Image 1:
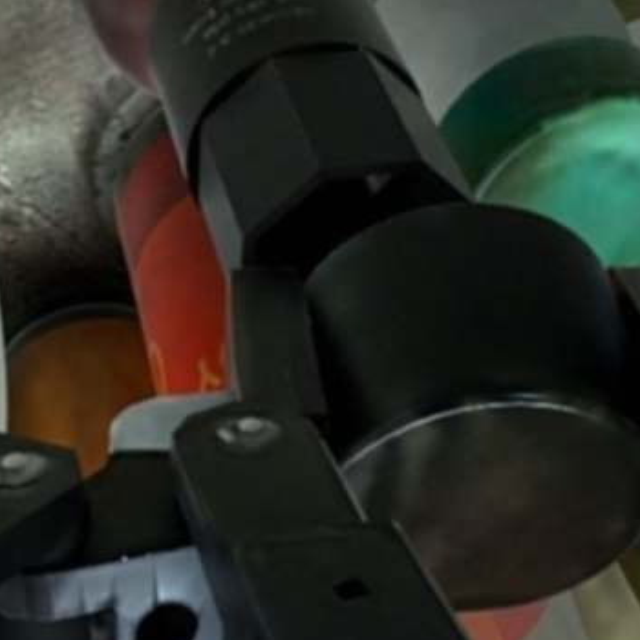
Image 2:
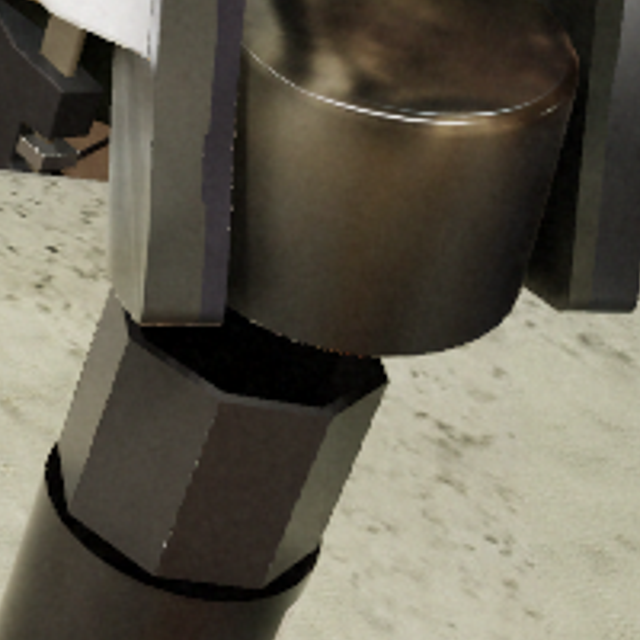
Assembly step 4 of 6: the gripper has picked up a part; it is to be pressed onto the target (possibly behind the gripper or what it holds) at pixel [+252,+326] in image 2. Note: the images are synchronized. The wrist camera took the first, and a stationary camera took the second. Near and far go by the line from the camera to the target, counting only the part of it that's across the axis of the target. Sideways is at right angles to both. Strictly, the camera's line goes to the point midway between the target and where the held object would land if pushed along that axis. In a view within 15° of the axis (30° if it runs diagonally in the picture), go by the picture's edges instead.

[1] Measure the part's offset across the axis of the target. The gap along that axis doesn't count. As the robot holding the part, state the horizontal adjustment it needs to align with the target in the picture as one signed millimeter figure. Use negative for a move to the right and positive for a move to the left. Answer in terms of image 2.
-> +6.3 mm
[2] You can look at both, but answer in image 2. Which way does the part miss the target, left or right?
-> right
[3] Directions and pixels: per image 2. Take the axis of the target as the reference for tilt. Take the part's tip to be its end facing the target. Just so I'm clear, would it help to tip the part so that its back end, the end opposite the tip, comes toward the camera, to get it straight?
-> No
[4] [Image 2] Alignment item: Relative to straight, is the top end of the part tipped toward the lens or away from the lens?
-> The top end is tipped 6° toward the lens.
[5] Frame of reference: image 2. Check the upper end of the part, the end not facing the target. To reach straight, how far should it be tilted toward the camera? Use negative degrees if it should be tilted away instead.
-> -6°
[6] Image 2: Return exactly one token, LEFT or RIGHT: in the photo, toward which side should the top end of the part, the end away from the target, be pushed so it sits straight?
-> RIGHT
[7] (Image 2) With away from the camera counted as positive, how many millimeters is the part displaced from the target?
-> 2.3 mm
